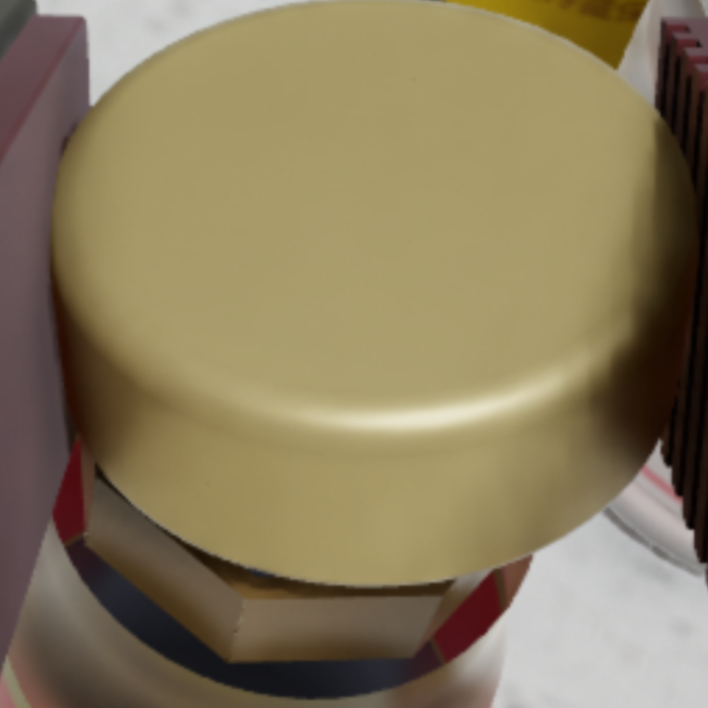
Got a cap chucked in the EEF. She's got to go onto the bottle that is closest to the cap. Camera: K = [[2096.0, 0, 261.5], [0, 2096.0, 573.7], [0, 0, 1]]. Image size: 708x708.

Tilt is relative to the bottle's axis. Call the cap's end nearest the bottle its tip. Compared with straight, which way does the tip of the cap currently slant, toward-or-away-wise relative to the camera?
Toward the camera

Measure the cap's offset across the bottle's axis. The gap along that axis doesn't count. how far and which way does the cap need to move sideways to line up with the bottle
1.8 mm left

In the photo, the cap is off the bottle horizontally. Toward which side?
The right side

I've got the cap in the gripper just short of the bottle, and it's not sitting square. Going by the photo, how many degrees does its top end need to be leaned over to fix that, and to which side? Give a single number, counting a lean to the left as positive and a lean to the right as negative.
-12°

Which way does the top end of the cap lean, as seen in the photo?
Left

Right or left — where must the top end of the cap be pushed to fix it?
It must be pushed to the right.
